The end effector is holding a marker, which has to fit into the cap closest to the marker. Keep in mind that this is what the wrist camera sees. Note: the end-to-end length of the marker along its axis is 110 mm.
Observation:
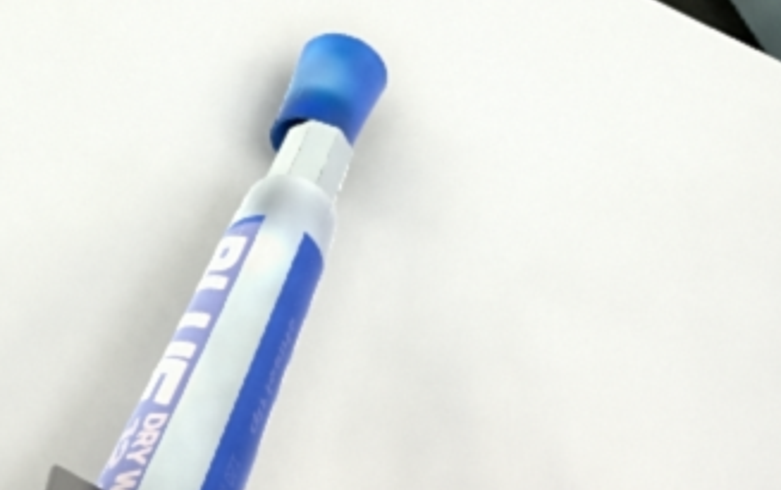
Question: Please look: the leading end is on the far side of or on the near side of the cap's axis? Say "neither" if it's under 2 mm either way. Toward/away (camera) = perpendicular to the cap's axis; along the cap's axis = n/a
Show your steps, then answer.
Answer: Leading end at (318, 150), cap at (308, 145)
Gap along the axis ≈ 9.2 mm
Pushed straight in, it lands at (333, 116)
Its miss has a component of 36.9 px to the near side
Scale that way ≈ 3.6 px/mm
Offset = 36.9 / 3.6 = 10.2 mm
Answer: near side

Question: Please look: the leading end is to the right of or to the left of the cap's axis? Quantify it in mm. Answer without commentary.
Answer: right, 2.1 mm

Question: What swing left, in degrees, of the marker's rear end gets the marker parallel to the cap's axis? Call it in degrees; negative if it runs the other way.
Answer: 0

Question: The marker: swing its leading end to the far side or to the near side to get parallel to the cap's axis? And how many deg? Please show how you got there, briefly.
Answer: If it were straight, the marker would be seen about 48° from end-on
It's seen about 37° from end-on
Its rear end leans 48 - 37 = 11° to the near side, so its leading end points to the far side
Answer: near side, 11 degrees

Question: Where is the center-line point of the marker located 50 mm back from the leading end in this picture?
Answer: (235, 340)

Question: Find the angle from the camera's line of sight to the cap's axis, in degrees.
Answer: 48 degrees

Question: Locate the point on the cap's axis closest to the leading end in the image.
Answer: (293, 179)

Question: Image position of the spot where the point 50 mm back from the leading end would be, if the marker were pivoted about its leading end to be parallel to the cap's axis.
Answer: (217, 374)

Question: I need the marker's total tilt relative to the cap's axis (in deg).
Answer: 11 degrees

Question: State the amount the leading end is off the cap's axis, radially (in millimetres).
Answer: 10.5 mm
